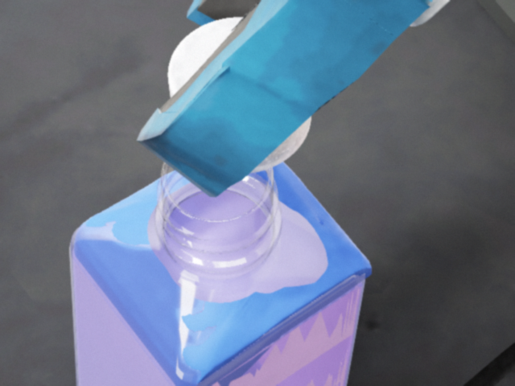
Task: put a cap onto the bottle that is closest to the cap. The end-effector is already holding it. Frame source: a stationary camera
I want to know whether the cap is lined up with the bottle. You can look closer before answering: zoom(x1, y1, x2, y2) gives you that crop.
zoom(130, 10, 380, 260)
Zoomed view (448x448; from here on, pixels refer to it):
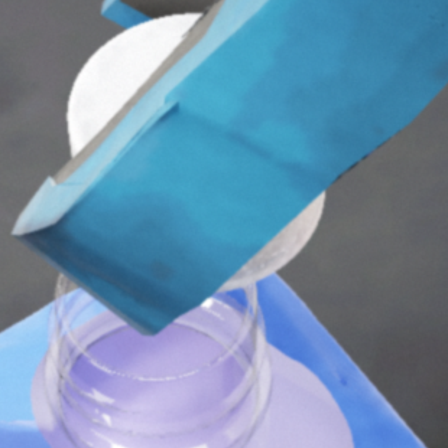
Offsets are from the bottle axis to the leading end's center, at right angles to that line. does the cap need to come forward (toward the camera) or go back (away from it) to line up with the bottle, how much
forward, 14.3 mm
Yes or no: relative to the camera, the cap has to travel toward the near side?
Yes
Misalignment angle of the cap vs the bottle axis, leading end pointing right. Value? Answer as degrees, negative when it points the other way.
7
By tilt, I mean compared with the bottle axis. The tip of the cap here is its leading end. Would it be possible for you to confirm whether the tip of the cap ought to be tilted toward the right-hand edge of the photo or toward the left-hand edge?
It ought to be tilted toward the left-hand edge.
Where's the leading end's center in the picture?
[200, 194]
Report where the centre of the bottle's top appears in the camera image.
[156, 293]
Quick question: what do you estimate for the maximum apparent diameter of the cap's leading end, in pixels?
248
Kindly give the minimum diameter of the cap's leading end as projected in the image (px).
197
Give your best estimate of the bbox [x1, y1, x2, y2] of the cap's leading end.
[77, 97, 324, 295]
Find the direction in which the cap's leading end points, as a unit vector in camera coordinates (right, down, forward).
[0.07, 0.57, 0.82]
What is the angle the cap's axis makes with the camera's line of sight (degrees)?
37
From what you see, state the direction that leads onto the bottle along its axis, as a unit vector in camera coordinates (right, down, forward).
[-0.05, 0.56, 0.83]
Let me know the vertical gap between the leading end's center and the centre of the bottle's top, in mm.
8.8
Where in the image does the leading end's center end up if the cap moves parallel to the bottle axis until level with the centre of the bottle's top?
[198, 225]
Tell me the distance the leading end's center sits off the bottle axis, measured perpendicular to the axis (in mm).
15.6
